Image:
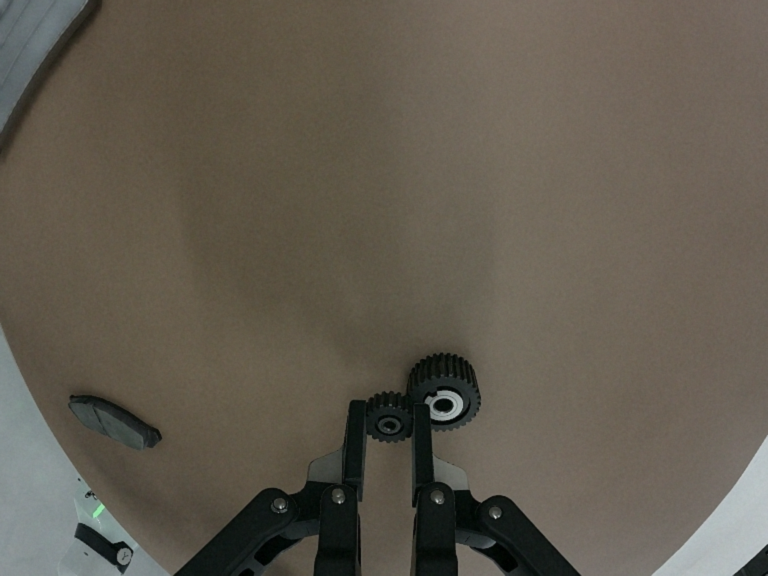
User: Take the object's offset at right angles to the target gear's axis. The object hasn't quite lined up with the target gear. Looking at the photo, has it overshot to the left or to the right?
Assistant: It has overshot to the left.
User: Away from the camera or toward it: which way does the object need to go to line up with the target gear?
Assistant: toward
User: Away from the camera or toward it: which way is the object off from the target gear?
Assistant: away
